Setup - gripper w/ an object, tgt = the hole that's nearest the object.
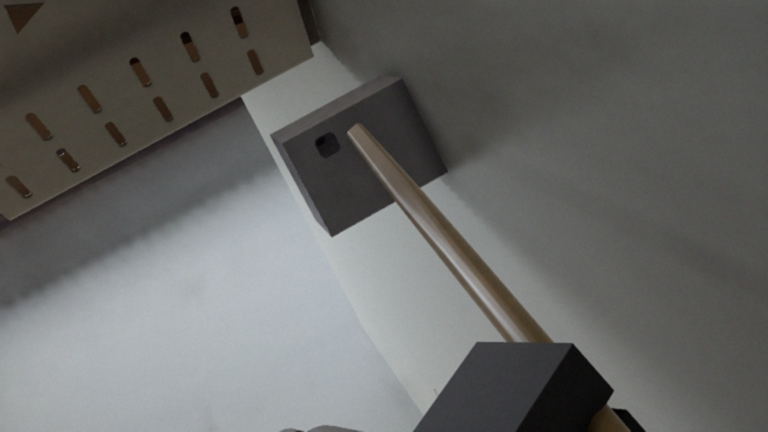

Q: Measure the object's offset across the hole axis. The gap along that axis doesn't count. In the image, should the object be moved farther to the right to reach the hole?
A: No

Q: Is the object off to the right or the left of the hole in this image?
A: The right

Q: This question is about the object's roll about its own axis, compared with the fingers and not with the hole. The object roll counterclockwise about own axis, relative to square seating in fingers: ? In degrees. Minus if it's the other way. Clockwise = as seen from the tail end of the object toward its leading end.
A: 2

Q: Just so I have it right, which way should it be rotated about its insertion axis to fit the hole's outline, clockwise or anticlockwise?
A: Clockwise

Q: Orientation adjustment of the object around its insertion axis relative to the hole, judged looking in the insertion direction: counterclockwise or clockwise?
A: clockwise

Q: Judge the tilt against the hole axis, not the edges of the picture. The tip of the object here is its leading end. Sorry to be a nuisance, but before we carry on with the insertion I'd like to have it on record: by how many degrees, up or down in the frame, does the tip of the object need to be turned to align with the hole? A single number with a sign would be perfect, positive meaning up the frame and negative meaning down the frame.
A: -4°

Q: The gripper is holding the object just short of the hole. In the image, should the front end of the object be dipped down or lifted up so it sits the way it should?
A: down

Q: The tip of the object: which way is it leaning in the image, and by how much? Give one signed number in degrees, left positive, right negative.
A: -5°

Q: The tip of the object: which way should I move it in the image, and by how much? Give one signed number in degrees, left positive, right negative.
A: 5°

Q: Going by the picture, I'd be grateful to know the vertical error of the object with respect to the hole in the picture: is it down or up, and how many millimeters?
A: Up, 6.0 mm

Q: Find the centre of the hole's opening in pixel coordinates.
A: (327, 145)

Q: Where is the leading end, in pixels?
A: (357, 134)

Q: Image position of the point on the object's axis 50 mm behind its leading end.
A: (381, 163)

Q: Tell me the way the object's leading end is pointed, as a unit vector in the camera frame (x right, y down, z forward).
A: [-0.16, -0.24, 0.96]

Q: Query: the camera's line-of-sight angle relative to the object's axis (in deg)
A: 12°

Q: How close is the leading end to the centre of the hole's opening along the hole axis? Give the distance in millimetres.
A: Hard to tell from nearly end-on: roughly 8 to 41 mm. A look from the side would settle it.

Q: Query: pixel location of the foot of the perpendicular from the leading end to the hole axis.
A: (341, 152)

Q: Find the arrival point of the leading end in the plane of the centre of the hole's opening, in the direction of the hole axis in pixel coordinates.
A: (342, 127)

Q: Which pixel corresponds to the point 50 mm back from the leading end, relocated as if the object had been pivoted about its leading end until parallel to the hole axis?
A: (397, 150)

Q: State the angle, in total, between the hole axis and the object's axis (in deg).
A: 6°
